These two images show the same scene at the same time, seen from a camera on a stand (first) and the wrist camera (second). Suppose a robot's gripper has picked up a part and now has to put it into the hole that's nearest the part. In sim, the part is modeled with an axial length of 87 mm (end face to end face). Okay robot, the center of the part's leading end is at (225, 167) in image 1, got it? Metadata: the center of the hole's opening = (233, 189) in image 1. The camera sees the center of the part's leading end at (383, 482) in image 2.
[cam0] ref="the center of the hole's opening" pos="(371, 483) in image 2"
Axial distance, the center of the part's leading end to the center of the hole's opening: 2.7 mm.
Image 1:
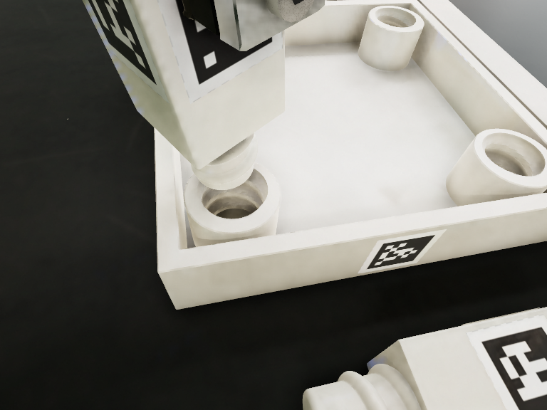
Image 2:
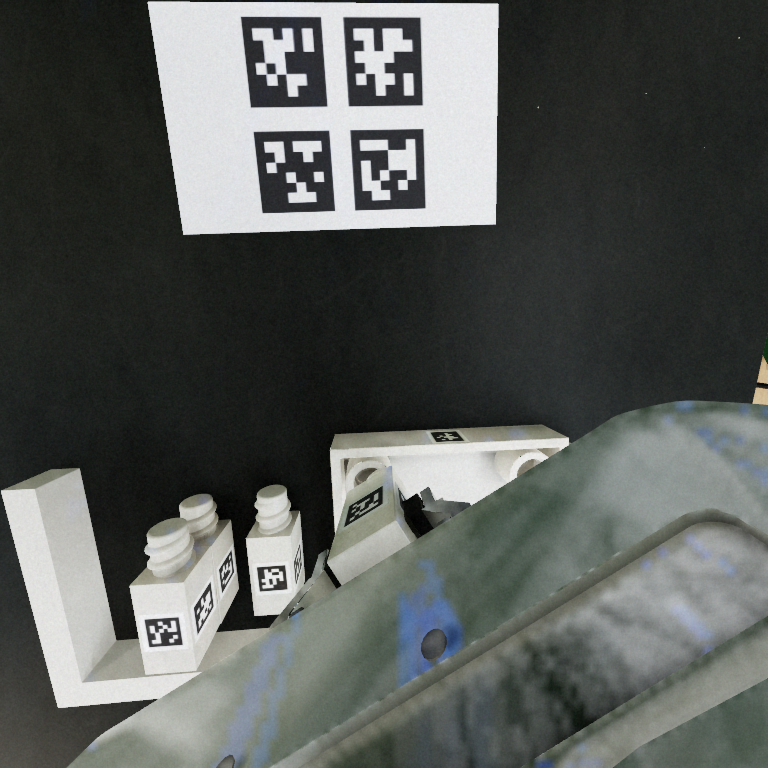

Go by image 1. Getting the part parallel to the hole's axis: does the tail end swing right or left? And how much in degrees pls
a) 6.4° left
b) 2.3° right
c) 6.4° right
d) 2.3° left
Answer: c
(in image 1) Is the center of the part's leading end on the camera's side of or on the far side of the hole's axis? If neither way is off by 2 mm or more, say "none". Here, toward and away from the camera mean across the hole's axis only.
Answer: Far side
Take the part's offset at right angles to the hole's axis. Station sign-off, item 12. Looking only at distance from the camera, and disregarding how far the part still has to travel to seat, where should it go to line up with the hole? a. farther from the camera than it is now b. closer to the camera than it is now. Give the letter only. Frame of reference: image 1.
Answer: b
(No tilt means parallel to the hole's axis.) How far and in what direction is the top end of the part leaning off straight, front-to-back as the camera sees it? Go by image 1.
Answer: 3.9° toward the camera
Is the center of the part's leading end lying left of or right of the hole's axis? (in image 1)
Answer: Left
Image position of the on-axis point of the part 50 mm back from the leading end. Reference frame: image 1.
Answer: (188, 26)
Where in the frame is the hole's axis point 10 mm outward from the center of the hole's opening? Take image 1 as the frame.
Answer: (232, 169)
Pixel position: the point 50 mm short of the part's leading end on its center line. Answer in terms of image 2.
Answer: (382, 522)
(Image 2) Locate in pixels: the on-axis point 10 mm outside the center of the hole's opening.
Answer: (371, 491)
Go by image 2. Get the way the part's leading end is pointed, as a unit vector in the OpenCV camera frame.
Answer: [0.00, -0.05, 1.00]
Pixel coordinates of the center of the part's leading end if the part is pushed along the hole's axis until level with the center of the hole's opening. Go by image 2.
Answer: (382, 480)
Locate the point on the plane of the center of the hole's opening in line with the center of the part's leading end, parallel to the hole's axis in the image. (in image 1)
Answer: (225, 172)
